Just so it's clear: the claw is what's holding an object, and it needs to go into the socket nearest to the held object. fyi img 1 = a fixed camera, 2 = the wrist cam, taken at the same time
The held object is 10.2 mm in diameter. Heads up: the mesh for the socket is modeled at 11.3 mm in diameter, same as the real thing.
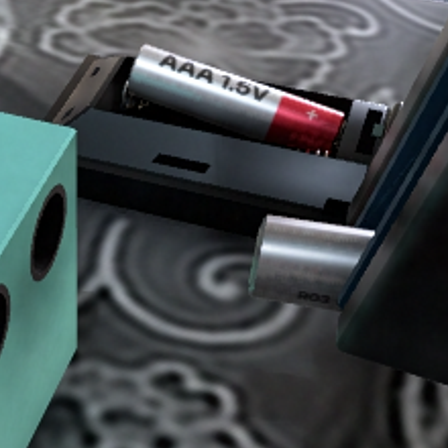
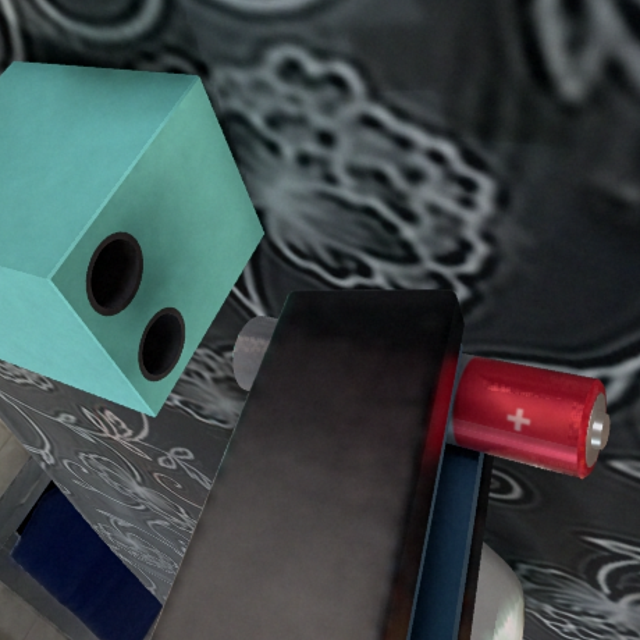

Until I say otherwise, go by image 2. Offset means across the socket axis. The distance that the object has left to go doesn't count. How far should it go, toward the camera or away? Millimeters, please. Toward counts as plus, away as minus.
-2 mm

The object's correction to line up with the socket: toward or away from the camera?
Away

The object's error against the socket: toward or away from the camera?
Toward

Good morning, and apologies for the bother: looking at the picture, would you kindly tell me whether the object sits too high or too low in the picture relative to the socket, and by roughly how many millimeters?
Too low, by 6 mm

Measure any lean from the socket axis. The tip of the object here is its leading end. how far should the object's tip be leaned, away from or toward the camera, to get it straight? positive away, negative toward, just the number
-6°

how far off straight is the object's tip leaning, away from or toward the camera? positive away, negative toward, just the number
+6°

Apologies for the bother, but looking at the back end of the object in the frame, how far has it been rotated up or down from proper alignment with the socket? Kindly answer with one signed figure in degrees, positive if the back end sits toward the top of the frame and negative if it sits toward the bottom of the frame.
+3°

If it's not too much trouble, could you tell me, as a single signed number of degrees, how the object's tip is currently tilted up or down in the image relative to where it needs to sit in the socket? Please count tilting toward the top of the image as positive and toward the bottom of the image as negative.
-3°
